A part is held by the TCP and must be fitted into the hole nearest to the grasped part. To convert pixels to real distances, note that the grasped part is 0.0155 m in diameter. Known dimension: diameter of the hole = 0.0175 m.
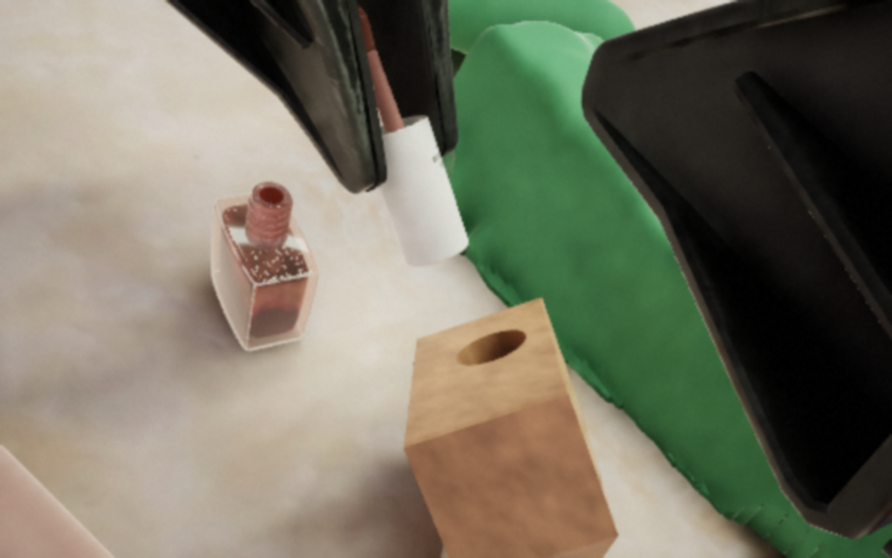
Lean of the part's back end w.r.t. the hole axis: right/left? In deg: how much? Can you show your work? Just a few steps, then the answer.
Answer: Leading end at [437, 254]
30 mm back along its center line: [395, 131]
If it were straight, that would be at [391, 132]
The difference has a component of 3.9 px right
At about 4.5 px/mm, that's 3.9 / 4.5 = 0.9 mm
Its back end leans asin(0.9 / 30) = 2° that way, so its leading end points left
Answer: Right, 2°

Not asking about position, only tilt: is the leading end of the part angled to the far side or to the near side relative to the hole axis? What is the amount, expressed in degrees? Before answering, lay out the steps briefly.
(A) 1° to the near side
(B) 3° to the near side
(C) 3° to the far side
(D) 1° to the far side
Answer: If it were straight, the part would be seen about 76° from end-on
It's seen about 73° from end-on
Its back end leans 76 - 73 = 3° to the near side, so its leading end points to the far side
Answer: C
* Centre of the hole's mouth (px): [490, 347]
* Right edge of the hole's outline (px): [525, 334]
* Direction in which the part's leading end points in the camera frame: [0.31, 0.90, 0.31]
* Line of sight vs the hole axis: 70°

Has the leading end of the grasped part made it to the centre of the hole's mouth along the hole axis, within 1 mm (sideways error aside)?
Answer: No
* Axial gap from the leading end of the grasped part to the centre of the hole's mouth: 24.8 mm
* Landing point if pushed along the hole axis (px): [473, 348]
